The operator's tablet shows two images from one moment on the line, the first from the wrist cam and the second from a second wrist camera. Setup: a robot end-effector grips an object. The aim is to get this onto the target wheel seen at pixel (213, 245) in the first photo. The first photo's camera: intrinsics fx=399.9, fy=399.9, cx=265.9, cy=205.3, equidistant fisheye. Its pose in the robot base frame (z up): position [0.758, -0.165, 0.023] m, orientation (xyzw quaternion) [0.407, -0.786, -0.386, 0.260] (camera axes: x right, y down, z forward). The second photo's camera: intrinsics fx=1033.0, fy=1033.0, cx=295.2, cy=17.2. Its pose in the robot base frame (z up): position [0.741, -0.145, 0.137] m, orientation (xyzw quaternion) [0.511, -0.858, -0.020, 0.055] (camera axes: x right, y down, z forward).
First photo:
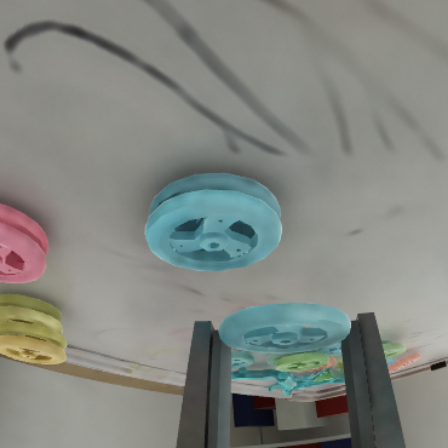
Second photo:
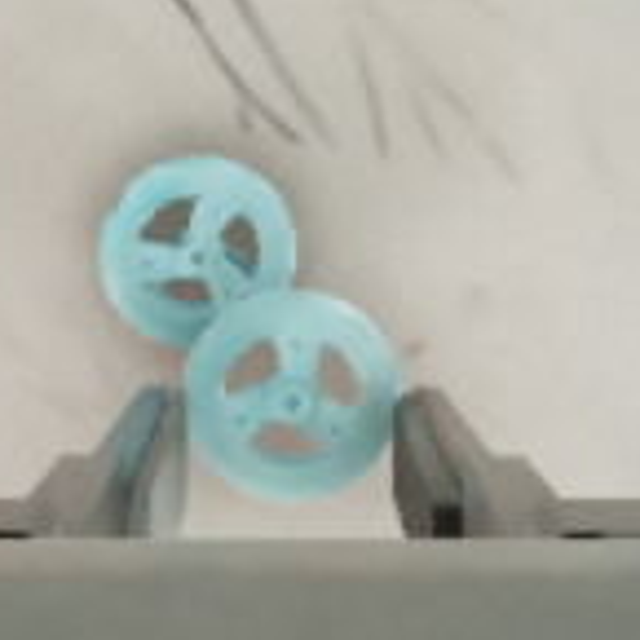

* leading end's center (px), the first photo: (284, 321)
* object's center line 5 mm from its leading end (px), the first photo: (285, 341)
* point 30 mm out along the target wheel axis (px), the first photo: (219, 382)
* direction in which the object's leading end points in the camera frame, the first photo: [-0.03, -0.83, 0.56]
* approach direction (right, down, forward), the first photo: [-0.09, -0.82, 0.57]
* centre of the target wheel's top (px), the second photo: (197, 258)
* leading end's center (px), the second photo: (291, 387)
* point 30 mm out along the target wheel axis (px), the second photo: (192, 334)
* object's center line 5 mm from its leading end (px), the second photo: (291, 403)
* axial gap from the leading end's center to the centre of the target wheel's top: 14.4 mm
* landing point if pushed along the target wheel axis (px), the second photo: (284, 346)
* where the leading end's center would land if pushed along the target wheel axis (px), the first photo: (277, 267)
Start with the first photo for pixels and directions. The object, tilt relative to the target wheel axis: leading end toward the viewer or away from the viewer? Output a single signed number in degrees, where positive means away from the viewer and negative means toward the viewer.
0
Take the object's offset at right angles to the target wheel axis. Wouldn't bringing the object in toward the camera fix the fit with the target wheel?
Yes
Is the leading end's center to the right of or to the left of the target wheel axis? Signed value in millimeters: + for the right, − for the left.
14.6
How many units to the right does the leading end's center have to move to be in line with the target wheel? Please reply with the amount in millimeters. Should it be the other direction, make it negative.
-14.6
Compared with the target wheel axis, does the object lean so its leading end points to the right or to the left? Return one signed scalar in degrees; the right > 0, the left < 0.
4
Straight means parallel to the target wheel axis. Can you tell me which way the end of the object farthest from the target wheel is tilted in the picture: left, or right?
Left
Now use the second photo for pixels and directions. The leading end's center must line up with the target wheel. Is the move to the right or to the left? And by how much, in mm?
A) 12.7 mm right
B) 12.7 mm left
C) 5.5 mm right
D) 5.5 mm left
B
